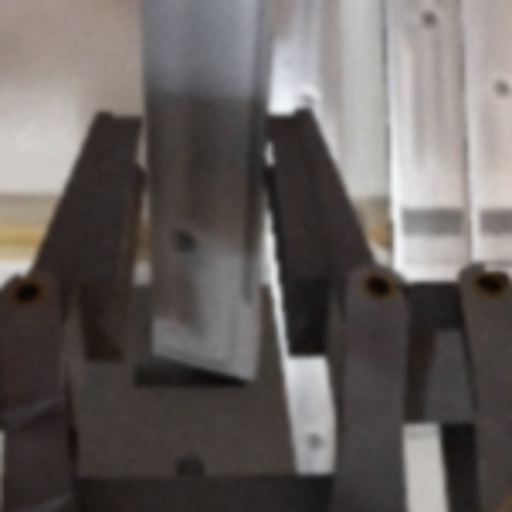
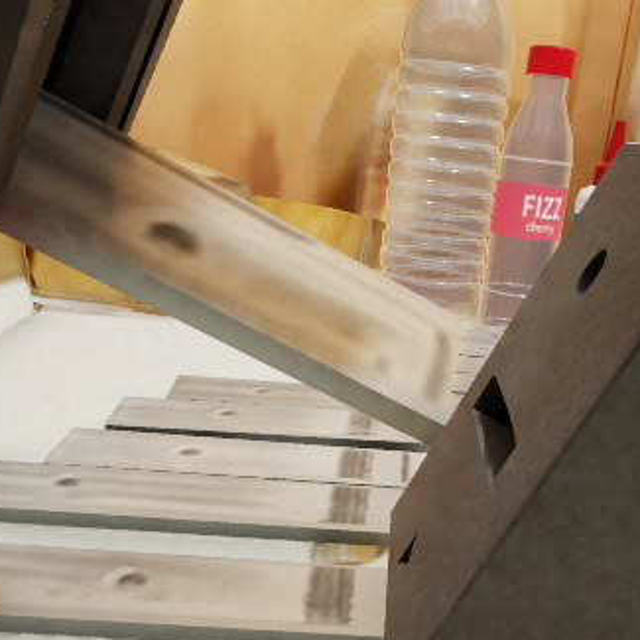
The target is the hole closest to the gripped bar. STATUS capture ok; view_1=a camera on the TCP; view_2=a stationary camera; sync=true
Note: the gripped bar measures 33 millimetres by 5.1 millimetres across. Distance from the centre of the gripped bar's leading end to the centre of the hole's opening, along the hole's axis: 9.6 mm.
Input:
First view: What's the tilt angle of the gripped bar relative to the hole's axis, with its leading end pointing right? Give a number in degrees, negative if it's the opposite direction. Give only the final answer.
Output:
2

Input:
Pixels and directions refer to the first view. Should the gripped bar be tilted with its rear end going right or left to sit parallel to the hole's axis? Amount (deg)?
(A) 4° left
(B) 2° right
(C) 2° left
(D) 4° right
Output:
B

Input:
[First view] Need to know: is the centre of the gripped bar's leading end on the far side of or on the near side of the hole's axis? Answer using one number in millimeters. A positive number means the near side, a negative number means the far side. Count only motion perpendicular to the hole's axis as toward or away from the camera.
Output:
2.0

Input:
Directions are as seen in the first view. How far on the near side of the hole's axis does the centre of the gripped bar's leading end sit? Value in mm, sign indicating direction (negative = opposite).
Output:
2.0

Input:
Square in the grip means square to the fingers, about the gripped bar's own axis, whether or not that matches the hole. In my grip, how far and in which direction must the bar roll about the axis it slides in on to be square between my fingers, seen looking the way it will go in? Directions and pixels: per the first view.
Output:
17° counterclockwise

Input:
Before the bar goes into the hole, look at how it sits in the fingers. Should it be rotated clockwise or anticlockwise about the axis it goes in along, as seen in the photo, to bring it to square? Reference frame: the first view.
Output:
It should be rotated anticlockwise.

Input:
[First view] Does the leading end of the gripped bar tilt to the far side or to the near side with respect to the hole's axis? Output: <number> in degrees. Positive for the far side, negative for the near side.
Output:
-1

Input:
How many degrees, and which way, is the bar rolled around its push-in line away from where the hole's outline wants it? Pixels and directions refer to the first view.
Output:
18° clockwise.

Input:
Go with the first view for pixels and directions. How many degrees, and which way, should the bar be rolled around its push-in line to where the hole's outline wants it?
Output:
18° counterclockwise.

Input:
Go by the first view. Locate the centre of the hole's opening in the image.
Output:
(189, 375)

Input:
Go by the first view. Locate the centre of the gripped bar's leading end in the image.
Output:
(204, 360)

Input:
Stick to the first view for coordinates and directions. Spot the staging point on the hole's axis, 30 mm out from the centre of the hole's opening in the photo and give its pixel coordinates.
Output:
(191, 307)

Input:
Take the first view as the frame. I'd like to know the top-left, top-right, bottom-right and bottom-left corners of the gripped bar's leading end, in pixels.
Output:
(158, 340), (258, 367), (254, 382), (152, 354)

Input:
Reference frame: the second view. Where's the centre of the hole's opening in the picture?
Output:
(492, 422)

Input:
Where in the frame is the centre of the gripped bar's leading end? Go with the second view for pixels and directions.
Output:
(449, 376)

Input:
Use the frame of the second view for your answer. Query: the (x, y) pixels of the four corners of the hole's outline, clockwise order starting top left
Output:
(495, 372), (519, 442), (489, 486), (472, 407)

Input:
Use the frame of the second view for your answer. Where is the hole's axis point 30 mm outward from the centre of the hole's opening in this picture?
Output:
(334, 334)

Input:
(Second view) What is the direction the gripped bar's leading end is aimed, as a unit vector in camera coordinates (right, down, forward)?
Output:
[0.87, 0.43, 0.23]

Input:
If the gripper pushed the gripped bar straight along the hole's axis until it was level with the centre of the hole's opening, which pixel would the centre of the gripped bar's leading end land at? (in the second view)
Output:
(496, 403)

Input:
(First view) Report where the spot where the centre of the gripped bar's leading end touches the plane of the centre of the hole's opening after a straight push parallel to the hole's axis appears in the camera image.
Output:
(203, 381)
